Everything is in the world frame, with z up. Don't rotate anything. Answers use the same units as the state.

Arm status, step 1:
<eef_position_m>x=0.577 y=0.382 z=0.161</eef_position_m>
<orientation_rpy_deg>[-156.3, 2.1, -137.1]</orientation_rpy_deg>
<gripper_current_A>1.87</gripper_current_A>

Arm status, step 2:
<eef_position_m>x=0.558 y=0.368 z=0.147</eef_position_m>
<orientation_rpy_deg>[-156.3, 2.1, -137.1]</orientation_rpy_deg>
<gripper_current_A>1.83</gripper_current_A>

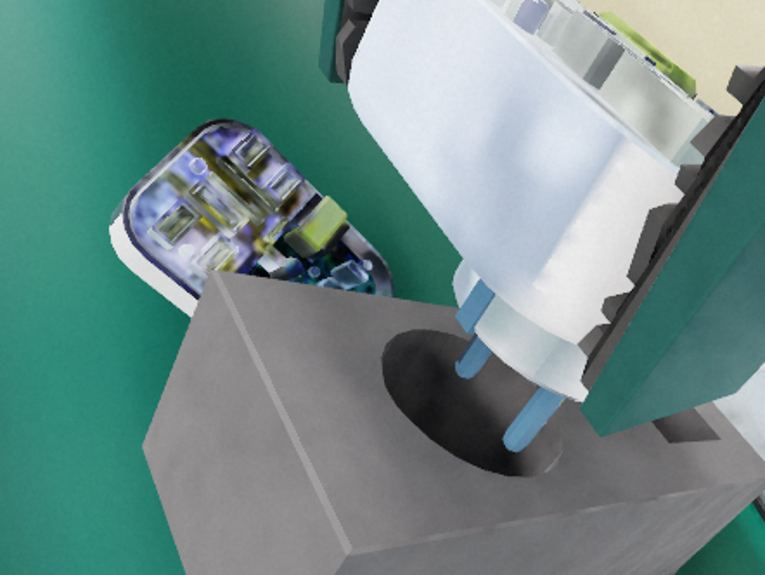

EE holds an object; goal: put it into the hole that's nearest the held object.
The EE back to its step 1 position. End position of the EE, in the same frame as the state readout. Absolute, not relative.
x=0.577 y=0.382 z=0.161
